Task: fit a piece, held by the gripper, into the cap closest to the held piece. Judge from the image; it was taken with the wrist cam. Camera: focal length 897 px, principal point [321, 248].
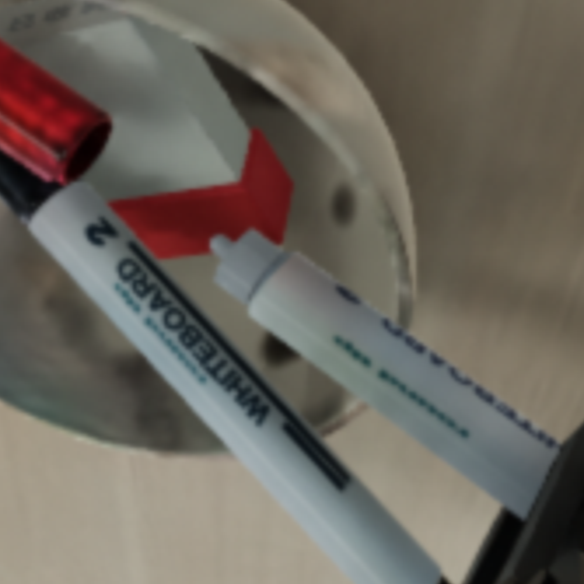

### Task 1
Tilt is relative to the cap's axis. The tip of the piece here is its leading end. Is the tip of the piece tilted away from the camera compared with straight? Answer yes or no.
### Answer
yes
